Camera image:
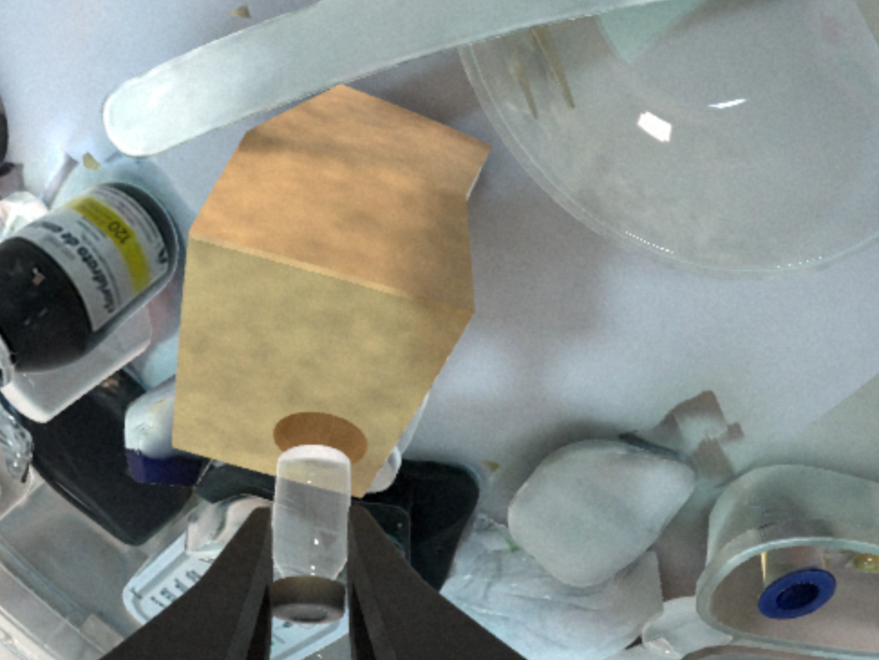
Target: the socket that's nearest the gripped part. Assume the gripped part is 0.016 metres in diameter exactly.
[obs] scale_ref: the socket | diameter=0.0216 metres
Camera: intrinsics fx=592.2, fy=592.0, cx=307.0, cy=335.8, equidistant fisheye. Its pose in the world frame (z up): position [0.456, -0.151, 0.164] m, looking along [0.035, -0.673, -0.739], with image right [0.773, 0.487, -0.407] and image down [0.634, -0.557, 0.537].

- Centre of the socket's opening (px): (320, 441)
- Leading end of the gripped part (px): (314, 465)
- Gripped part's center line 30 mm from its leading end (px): (307, 594)
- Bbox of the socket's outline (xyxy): [273, 411, 367, 468]
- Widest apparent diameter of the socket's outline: 96 px
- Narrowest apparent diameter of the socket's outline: 54 px
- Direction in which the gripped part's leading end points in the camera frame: [0.05, -0.71, 0.71]
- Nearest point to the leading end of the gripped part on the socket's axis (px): (315, 465)
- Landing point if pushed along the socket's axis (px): (318, 441)
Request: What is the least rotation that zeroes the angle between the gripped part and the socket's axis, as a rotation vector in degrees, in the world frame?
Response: [3, -6, -1]
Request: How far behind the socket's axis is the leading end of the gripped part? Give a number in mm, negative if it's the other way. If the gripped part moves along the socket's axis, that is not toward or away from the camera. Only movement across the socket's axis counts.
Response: 0.1
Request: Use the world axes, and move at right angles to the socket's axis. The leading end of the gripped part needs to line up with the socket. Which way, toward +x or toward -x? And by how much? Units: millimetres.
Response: +x, 0.2 mm
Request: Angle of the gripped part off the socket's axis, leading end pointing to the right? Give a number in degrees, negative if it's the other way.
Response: -7
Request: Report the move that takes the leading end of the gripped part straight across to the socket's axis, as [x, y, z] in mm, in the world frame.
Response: [0.2, 0.2, -0.1]
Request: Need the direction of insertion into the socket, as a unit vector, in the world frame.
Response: [-0.29, 0.00, -0.96]
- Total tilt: 7 degrees
